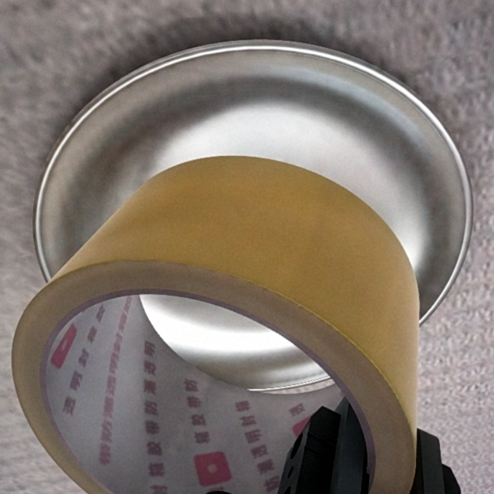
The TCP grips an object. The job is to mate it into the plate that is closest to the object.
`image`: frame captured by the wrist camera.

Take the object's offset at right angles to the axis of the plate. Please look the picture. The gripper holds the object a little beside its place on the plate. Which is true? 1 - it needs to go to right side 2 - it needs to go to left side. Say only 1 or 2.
1
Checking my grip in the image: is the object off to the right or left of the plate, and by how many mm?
Left, 0.9 mm
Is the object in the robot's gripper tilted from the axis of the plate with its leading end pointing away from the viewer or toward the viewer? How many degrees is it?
away, 7.9 degrees
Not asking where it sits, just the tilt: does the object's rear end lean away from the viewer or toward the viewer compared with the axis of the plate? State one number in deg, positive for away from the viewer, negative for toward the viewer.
-7.9
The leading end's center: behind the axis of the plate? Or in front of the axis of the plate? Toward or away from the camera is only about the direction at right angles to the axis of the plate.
in front
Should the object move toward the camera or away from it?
away
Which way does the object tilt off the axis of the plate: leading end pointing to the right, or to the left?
right
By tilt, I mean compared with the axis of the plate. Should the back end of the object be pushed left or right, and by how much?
Right, 16.2°
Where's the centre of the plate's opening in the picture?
[254, 256]
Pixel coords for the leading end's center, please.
[254, 298]
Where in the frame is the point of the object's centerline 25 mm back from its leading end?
[231, 354]
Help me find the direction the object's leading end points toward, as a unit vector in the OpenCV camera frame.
[0.25, -0.50, 0.83]
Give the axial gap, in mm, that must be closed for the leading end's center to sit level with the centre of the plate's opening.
20.8 mm
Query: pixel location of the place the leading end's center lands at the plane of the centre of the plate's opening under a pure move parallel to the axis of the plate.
[251, 254]
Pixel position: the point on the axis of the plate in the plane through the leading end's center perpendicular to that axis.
[258, 301]
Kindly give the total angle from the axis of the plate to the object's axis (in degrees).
17.9 degrees
